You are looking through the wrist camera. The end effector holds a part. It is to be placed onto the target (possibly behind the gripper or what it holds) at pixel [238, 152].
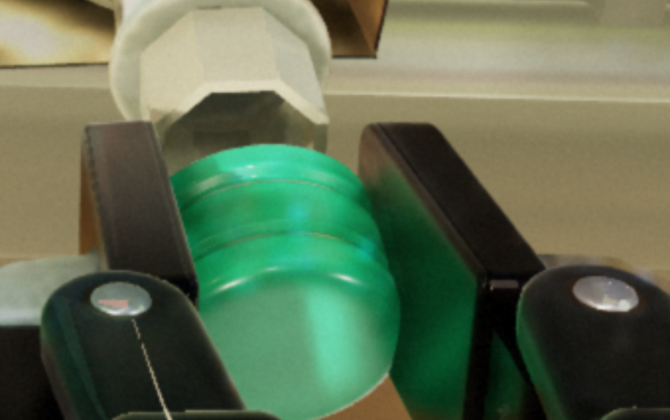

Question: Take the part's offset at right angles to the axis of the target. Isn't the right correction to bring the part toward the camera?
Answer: Yes

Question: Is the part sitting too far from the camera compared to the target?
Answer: Yes

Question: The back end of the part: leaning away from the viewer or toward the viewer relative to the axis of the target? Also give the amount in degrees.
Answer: 6° away

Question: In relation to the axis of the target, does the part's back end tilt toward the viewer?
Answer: no
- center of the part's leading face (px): (252, 226)
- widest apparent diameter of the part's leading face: 242 px
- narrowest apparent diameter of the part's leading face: 162 px
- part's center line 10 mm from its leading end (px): (267, 300)
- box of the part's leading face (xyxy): [132, 140, 372, 305]
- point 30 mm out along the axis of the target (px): (284, 356)
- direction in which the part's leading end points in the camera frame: [-0.05, -0.63, 0.78]

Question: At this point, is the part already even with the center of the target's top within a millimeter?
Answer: no
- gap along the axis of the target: 8.2 mm
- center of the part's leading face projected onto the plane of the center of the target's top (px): (241, 177)
